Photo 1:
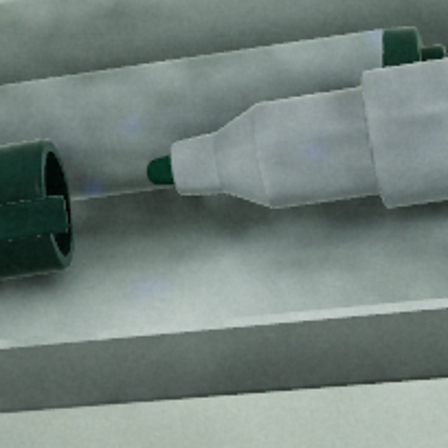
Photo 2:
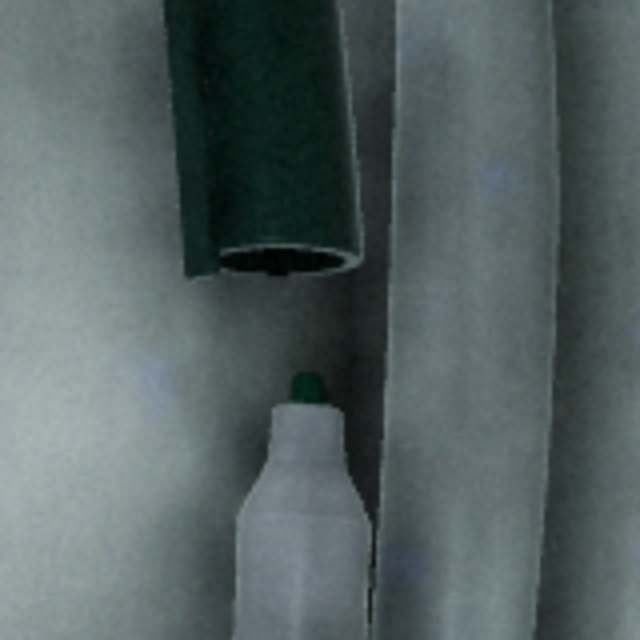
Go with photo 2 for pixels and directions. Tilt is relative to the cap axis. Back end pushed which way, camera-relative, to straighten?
Away from the camera.

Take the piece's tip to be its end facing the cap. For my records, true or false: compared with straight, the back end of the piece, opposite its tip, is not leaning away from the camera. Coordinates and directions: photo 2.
True

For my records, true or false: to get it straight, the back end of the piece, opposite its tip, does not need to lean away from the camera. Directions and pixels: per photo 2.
False

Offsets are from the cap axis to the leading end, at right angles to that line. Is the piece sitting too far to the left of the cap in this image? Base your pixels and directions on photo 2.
No

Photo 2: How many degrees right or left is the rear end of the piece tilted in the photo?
3.7° left.

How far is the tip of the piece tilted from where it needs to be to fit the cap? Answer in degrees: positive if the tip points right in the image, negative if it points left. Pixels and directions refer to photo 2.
+3.7°

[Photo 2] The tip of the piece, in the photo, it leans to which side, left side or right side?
right
